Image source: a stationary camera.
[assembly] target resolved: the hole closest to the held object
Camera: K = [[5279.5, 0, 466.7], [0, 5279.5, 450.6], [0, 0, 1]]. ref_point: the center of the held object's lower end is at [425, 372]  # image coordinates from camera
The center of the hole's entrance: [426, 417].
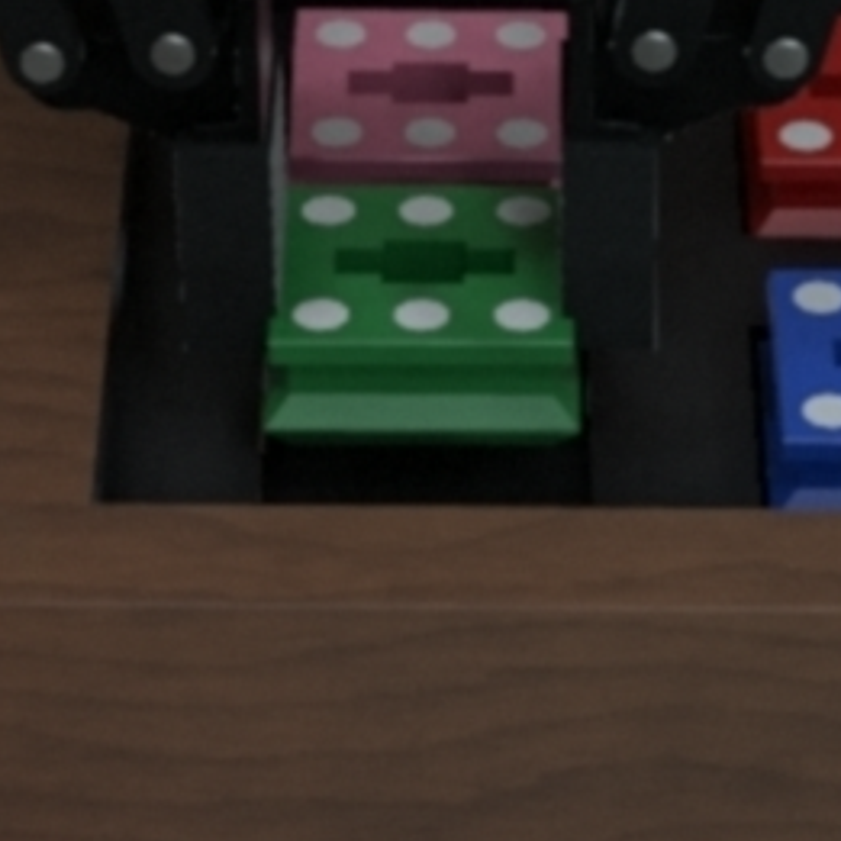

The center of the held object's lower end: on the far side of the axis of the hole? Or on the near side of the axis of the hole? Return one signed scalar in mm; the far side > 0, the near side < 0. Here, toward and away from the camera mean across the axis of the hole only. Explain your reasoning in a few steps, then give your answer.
Bottom at [425, 372], hole at [426, 417]
Gap along the axis ≈ 4.1 mm
Pushed straight in, it lands at [425, 411]
Its miss has a component of 6.2 px to the far side
Scale that way ≈ 6.89 px/mm
Offset = 6.2 / 6.89 = 0.9 mm
Answer: 0.9
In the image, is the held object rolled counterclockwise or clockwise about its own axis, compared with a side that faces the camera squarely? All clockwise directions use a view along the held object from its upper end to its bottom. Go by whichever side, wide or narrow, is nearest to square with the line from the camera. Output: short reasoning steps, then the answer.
Across its bottom, its midline runs from [281, 371] to [569, 372]
Square to the camera, that would run from [280, 373] to [569, 370]
So it's rolled about 2° clockwise
Answer: Clockwise
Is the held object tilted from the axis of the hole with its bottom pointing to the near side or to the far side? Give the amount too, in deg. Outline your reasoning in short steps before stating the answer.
If it were straight, the held object would be seen about 54° from end-on
It's seen about 57° from end-on
Its upper end leans 57 - 54 = 3° to the far side, so its bottom points to the near side
Answer: Near side, 3°
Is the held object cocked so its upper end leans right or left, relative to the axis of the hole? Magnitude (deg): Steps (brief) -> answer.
Bottom at [425, 372]
10 mm back along its center line: [423, 272]
If it were straight, that would be at [425, 275]
The difference has a component of 1.7 px left
At about 11.93 px/mm, that's 1.7 / 11.93 = 0.1 mm
Its upper end leans asin(0.1 / 10) = 1° that way, so its bottom points right
Answer: Left, 1°
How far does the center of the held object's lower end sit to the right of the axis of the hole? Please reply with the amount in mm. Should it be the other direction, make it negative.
-0.1
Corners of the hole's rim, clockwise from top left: [265, 321], [588, 323], [594, 518], [254, 516]
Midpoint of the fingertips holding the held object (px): [423, 290]
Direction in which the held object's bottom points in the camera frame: [0.01, 0.83, 0.56]
